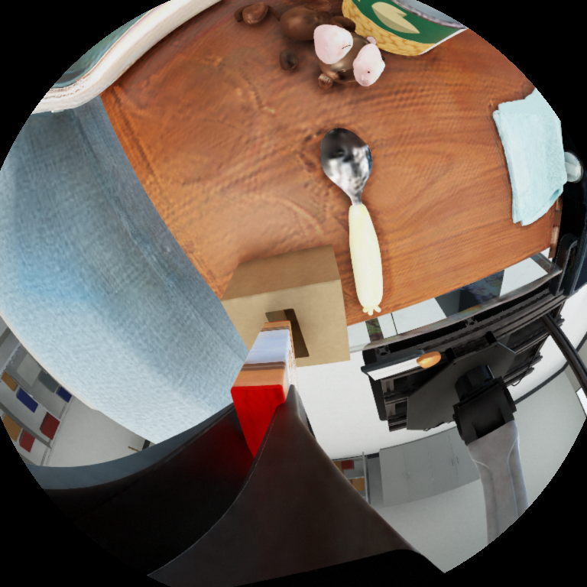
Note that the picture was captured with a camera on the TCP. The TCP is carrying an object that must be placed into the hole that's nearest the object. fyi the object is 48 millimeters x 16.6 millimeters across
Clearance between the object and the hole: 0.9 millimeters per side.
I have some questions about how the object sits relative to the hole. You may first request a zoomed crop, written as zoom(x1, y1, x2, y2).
zoom(190, 280, 400, 490)
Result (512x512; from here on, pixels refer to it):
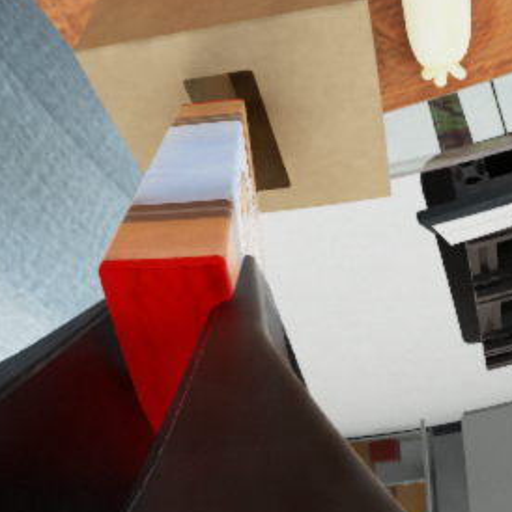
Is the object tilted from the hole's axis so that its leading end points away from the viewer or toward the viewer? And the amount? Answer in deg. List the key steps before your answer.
If it were straight, the object would be seen about 54° from end-on
It's seen about 25° from end-on
Its back end leans 54 - 25 = 29° toward the viewer, so its leading end points away from the viewer
So: Away, 29°
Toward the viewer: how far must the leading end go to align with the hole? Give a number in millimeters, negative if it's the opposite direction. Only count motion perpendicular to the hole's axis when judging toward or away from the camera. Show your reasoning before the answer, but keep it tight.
Leading end at (224, 185), hole at (242, 139)
Gap along the axis ≈ 14.0 mm
Pushed straight in, it lands at (228, 146)
Its miss has a component of 8.0 px away from the viewer
Scale that way ≈ 2.3 px/mm
Offset = 8.0 / 2.3 = 3.5 mm
So: +3.5
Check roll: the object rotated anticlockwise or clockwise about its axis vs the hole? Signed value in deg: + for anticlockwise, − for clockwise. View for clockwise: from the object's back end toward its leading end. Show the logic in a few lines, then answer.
Across its leading end, its midline runs from (193, 188) to (255, 182)
Matched to the hole, that would run from (194, 191) to (254, 179)
So it's rolled about 7° clockwise
So: -7
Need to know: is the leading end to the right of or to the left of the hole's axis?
Left
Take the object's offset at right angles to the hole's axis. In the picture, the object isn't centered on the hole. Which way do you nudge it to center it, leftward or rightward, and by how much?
Rightward, 3.7 mm
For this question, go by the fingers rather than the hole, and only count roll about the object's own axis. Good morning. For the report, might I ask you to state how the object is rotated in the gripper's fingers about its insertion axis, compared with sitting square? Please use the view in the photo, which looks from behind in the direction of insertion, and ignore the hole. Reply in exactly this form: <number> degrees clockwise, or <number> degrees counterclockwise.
9 degrees clockwise
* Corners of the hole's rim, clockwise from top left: (181, 80), (252, 69), (291, 187), (234, 193)
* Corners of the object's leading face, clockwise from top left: (179, 103), (244, 97), (265, 257), (207, 262)
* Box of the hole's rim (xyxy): [181, 69, 291, 193]
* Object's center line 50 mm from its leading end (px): (206, 298)
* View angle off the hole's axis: 49°
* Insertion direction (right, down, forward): [0.05, -0.60, 0.80]
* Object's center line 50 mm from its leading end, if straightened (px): (206, 365)
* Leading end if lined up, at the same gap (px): (238, 179)
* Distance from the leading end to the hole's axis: 5.1 mm
